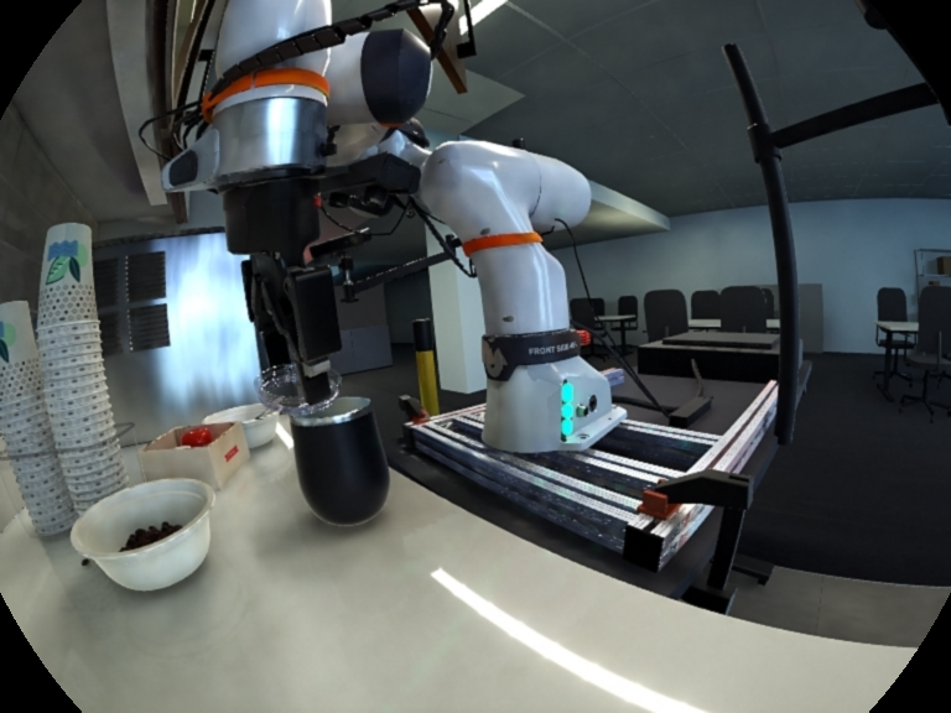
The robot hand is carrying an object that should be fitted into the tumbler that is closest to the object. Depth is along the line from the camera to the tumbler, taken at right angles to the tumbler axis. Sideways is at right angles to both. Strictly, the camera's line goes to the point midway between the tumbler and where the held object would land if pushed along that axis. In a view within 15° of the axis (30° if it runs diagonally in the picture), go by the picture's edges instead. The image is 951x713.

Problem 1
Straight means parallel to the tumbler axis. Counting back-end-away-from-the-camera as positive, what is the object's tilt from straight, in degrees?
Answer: -15 degrees
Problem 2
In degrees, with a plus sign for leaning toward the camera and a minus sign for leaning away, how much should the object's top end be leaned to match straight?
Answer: -15°
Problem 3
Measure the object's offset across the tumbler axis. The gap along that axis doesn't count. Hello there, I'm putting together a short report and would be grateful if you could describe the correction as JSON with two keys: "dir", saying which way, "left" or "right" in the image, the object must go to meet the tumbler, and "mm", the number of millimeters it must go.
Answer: {"dir": "right", "mm": 26.8}
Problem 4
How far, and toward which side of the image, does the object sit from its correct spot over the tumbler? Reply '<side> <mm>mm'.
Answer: left 26.8mm
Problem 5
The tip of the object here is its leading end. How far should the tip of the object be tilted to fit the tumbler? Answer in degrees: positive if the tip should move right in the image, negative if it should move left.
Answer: +6°
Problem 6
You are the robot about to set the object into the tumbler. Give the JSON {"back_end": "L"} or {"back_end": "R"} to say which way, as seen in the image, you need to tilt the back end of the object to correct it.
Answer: {"back_end": "L"}
